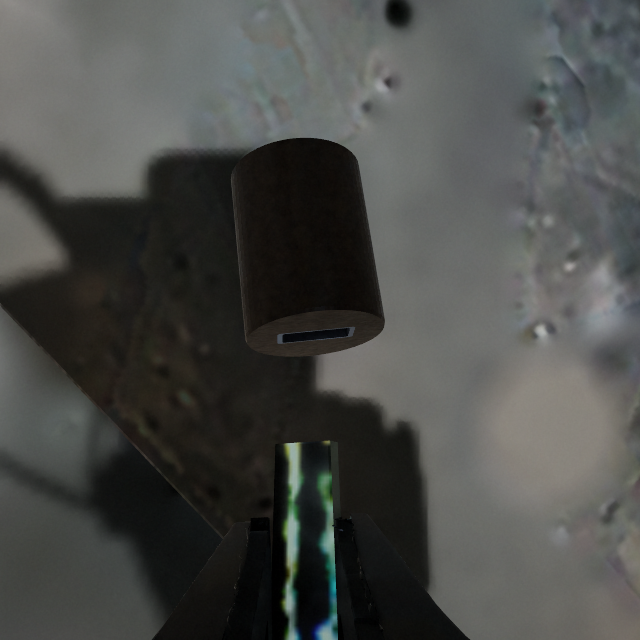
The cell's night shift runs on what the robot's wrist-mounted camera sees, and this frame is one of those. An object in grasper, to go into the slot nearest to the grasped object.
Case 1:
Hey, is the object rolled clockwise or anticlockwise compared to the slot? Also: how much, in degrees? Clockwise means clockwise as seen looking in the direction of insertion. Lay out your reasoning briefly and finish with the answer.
Across its leading end, its midline runs from [279, 444] to [334, 441]
Matched to the slot, that would run from [276, 443] to [336, 442]
So it's rolled about 26° anticlockwise
Answer: Anticlockwise, 26 degrees

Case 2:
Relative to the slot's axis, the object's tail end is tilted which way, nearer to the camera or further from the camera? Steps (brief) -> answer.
If it were straight, the object would be seen about 81° from end-on
It's seen about 84° from end-on
Its tail end leans 84 - 81 = 3° further from the camera, so its leading end points nearer to the camera
Answer: Further

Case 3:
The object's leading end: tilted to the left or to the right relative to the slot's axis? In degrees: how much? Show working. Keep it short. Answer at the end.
Leading end at [306, 442]
20 mm back along its center line: [307, 577]
If it were straight, that would be at [322, 577]
The difference has a component of 15.1 px to the left
At about 6.7 px/mm, that's 15.1 / 6.7 = 2.3 mm
Its tail end leans asin(2.3 / 20) = 7° that way, so its leading end points to the right
Answer: Right, 7 degrees
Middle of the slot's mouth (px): [315, 335]
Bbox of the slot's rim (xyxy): [282, 327, 350, 342]
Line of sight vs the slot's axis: 72 degrees
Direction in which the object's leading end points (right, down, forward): [-0.01, -0.96, 0.29]
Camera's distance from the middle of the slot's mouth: 10.9 cm
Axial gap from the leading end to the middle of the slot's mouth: 17.8 mm
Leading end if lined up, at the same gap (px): [329, 440]
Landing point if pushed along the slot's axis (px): [294, 337]
